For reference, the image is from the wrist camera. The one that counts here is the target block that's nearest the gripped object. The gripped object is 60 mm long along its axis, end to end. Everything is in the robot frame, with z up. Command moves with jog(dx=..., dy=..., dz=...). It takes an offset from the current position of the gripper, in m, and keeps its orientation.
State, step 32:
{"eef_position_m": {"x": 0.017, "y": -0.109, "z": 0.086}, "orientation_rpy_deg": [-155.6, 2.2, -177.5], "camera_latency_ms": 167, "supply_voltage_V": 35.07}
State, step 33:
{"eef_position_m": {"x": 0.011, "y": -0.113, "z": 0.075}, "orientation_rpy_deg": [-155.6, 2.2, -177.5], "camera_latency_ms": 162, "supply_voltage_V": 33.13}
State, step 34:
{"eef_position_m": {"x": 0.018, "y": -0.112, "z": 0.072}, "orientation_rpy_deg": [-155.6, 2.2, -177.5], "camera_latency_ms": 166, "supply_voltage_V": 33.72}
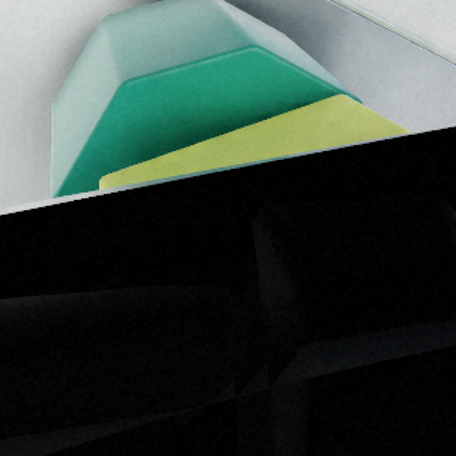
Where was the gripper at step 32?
{"x": 0.017, "y": -0.109, "z": 0.086}
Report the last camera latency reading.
166 ms
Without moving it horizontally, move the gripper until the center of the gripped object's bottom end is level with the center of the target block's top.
jog(dx=0.000, dy=0.000, dz=-0.003)
